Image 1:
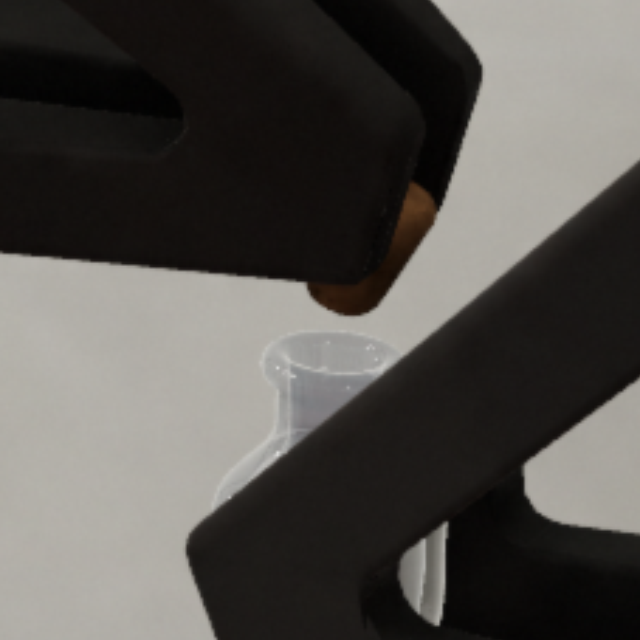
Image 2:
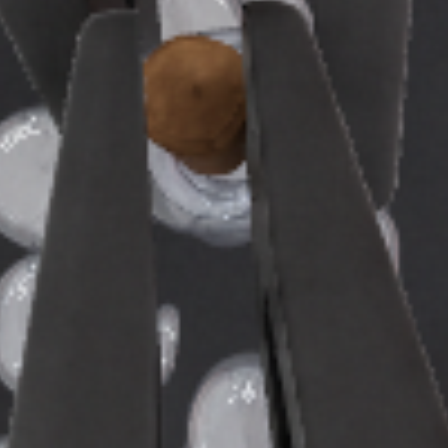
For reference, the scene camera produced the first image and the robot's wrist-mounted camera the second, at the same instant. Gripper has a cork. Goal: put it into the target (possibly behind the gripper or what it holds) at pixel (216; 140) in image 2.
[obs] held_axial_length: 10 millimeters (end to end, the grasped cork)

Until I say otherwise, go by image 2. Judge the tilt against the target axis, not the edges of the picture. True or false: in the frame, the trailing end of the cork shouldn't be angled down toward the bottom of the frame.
False
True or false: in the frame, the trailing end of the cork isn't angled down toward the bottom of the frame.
True
